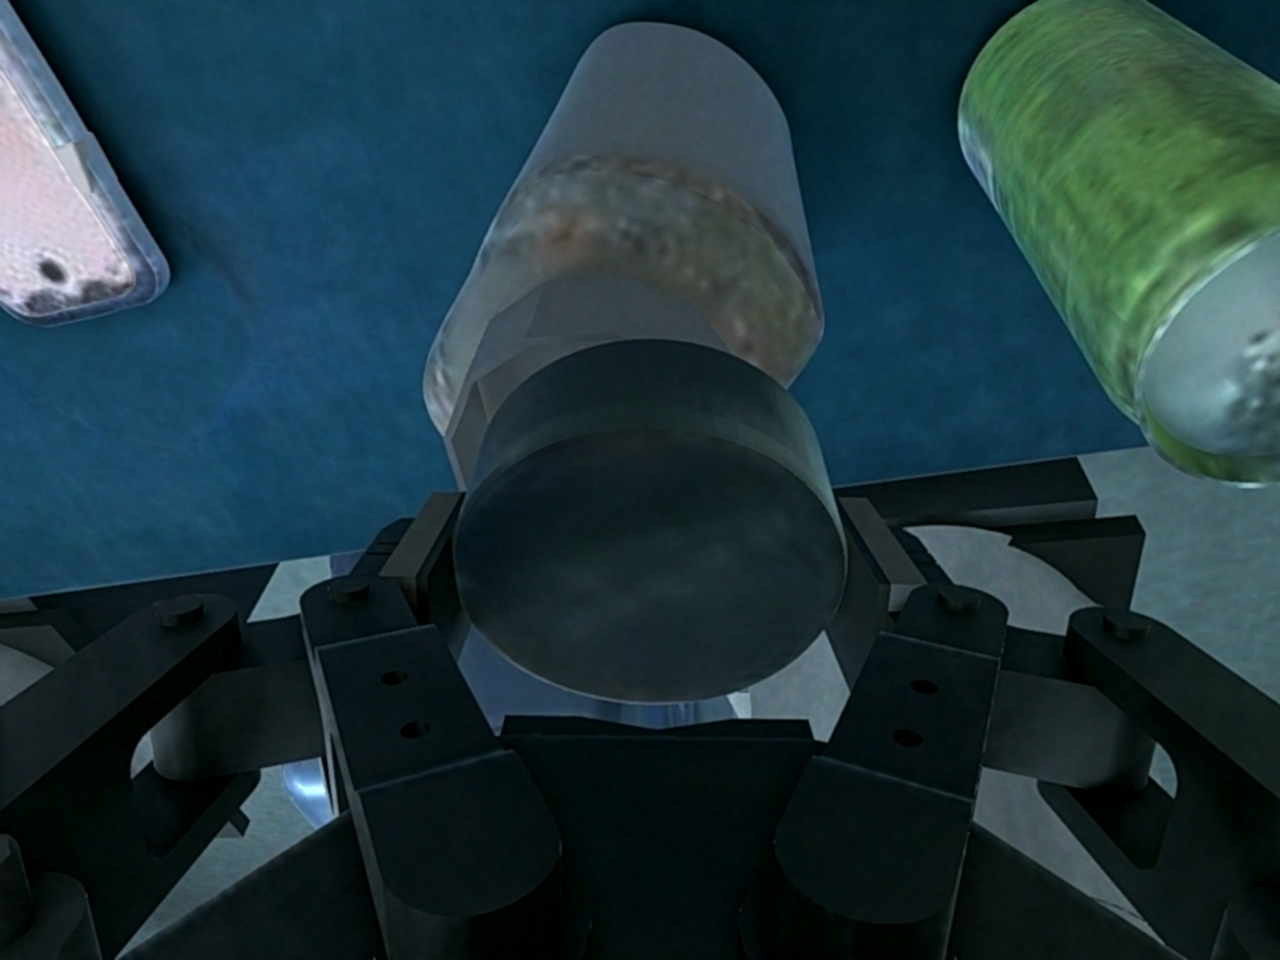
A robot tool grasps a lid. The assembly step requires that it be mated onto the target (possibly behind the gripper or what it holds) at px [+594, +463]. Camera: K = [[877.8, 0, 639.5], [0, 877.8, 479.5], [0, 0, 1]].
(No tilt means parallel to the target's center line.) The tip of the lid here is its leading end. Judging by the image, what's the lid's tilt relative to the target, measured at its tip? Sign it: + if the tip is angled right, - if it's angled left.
-4°
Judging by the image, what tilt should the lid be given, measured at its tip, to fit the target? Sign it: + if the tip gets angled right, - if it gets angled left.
4°
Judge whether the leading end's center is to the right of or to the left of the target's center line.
right
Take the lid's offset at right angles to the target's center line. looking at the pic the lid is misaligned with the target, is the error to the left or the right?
to the right
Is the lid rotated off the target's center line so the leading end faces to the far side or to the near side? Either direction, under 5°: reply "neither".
neither
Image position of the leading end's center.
(650, 488)
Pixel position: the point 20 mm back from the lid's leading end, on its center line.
(650, 568)
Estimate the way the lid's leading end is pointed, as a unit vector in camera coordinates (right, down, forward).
[0.01, -0.63, 0.78]
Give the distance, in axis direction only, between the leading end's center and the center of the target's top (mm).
6 mm
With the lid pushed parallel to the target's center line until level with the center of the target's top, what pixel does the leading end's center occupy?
(652, 467)
